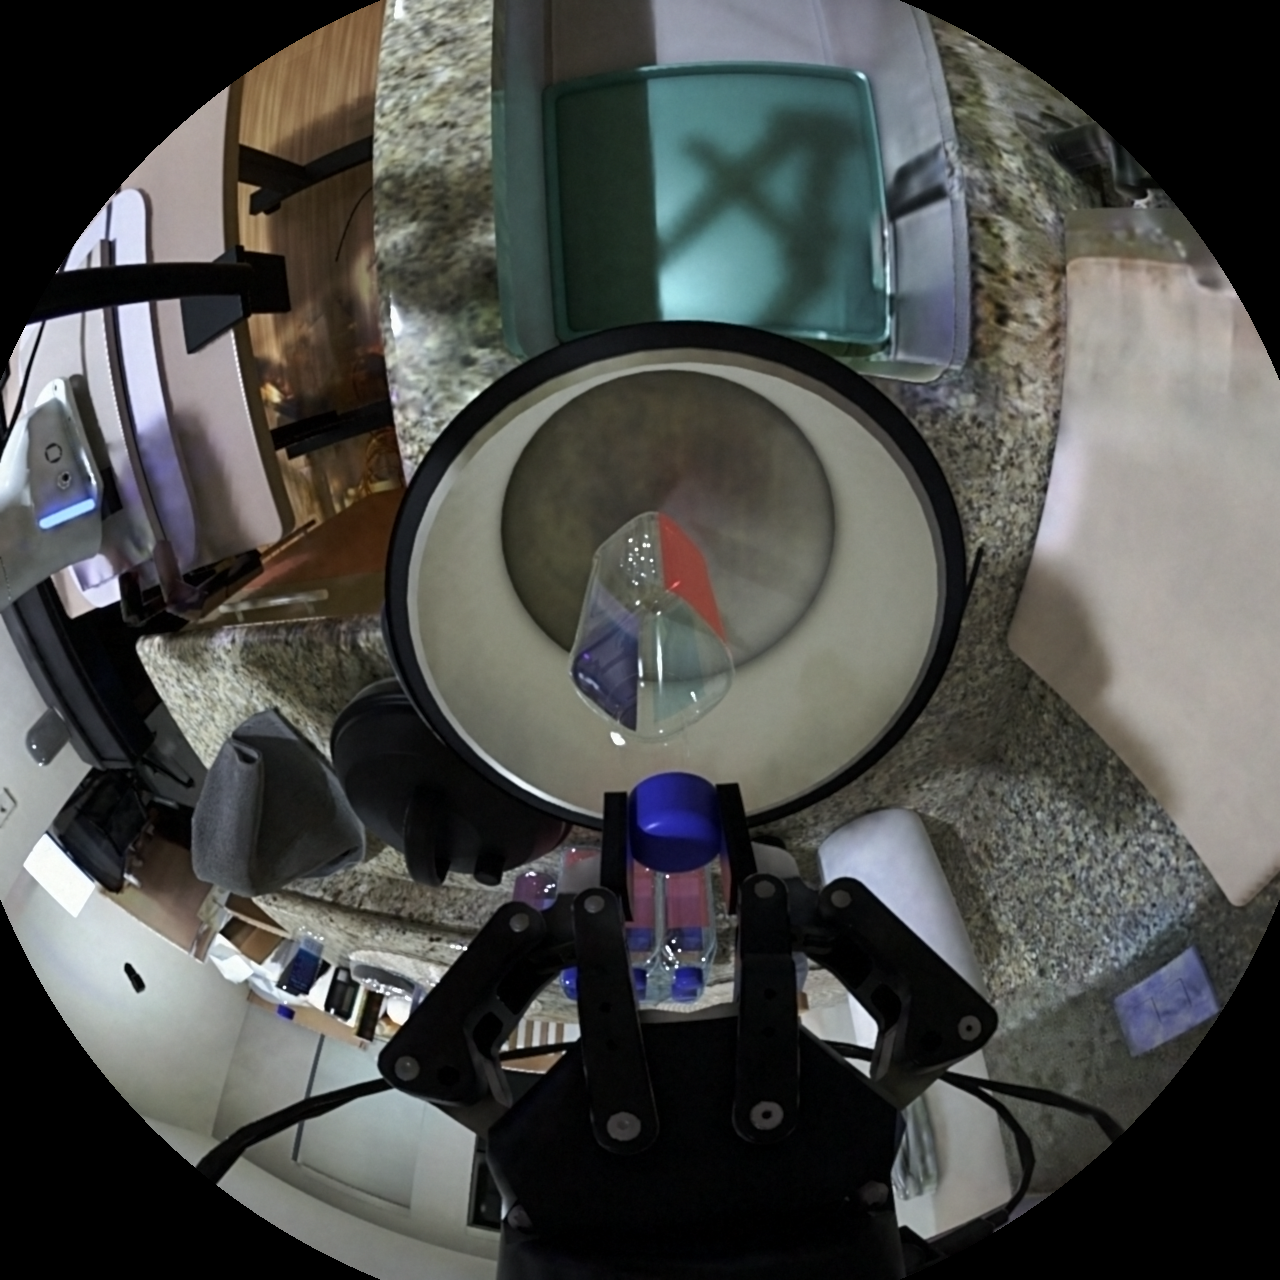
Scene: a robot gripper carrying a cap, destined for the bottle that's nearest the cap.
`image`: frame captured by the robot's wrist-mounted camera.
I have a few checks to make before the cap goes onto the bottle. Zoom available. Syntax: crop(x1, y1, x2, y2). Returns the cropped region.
crop(570, 690, 790, 910)
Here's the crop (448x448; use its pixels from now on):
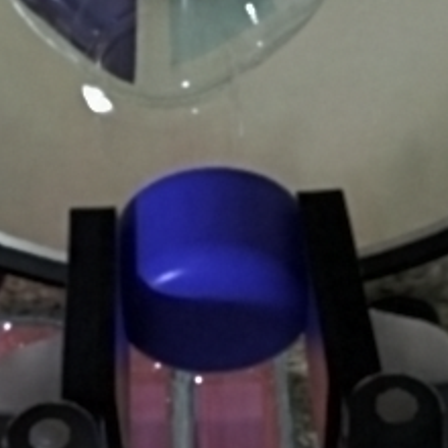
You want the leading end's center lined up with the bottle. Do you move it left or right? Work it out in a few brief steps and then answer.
Leading end at (211,233), bottle at (169,132)
Gap along the axis ≈ 16.7 mm
Pushed straight on, it lands at (207,159)
Its miss has a component of 36.5 px right
Scale that way ≈ 5.75 px/mm
Offset = 36.5 / 5.75 = 6.3 mm
So: left
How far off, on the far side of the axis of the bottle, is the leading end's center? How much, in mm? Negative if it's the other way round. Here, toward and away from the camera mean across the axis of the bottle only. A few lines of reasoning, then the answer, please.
Leading end at (211,233), bottle at (169,132)
Gap along the axis ≈ 16.7 mm
Pushed straight on, it lands at (207,159)
Its miss has a component of 28.7 px to the far side
Scale that way ≈ 3.85 px/mm
Offset = 28.7 / 3.85 = 7.5 mm
So: 7.5
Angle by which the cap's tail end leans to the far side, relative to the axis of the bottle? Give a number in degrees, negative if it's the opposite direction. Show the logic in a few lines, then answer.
Leading end at (211,233)
20 mm back along its center line: (215,328)
If it were straight, that would be at (216,335)
The difference has a component of 6.6 px to the near side
At about 3.37 px/mm, that's 6.6 / 3.37 = 2.0 mm
Its tail end leans asin(2.0 / 20) = 6° that way, so its leading end points to the far side
So: -6
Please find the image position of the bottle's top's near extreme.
(166,78)
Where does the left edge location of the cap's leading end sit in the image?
(116,236)
